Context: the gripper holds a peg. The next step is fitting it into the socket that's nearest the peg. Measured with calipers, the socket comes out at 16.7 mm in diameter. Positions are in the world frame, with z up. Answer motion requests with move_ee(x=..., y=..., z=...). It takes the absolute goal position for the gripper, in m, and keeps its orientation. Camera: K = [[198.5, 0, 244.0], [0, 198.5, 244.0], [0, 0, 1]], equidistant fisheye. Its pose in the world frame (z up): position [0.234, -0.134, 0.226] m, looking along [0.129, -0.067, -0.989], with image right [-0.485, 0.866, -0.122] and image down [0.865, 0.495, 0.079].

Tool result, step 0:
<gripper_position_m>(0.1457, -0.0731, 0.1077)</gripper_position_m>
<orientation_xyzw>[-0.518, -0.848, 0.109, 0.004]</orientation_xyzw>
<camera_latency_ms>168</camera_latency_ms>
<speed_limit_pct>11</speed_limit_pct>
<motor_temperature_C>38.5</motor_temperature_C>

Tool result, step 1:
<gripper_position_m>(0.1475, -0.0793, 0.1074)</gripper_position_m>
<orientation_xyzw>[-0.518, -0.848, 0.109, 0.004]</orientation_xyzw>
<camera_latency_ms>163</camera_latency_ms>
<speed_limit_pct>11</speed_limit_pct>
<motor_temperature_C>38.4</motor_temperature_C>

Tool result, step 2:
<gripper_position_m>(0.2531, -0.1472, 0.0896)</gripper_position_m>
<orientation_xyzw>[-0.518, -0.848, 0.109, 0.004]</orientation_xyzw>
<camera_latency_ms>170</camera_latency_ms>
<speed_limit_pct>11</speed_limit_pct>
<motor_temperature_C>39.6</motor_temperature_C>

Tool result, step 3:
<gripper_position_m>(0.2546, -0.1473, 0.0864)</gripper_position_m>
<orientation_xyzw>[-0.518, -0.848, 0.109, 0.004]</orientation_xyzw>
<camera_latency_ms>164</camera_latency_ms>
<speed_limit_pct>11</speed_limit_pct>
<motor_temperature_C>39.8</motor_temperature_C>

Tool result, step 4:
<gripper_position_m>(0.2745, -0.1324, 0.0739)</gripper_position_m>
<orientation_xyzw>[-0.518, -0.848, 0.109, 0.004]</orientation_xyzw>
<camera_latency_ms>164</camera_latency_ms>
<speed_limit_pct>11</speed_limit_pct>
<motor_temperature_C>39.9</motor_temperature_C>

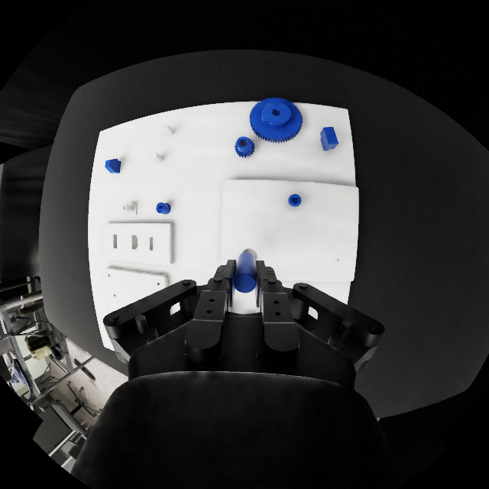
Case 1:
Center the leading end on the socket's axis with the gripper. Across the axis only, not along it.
move_ee(x=0.2740, y=-0.1320, z=0.0739)

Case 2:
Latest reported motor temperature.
39.9 C
